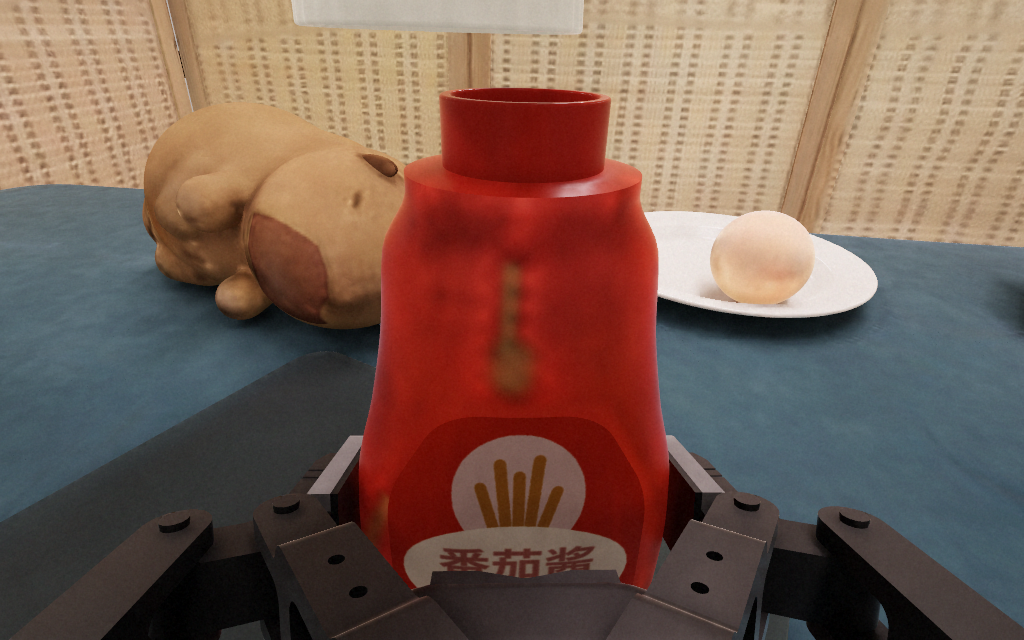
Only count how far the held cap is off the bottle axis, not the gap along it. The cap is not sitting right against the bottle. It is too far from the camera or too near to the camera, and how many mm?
Too near to the camera, by 14.8 mm.
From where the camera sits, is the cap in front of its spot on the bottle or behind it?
in front
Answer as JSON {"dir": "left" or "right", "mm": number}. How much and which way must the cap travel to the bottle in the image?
{"dir": "right", "mm": 12.7}
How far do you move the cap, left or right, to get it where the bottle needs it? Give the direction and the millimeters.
12.7 mm right
